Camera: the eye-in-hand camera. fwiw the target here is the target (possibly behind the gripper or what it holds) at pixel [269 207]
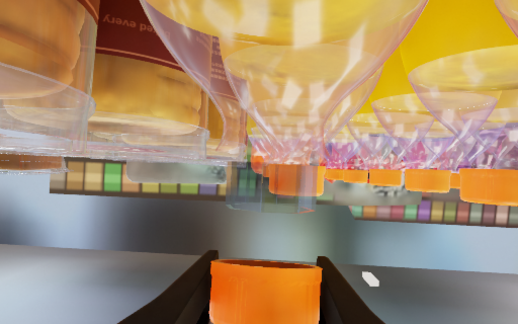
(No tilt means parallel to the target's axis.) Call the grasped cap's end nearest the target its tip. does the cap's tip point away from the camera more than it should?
yes
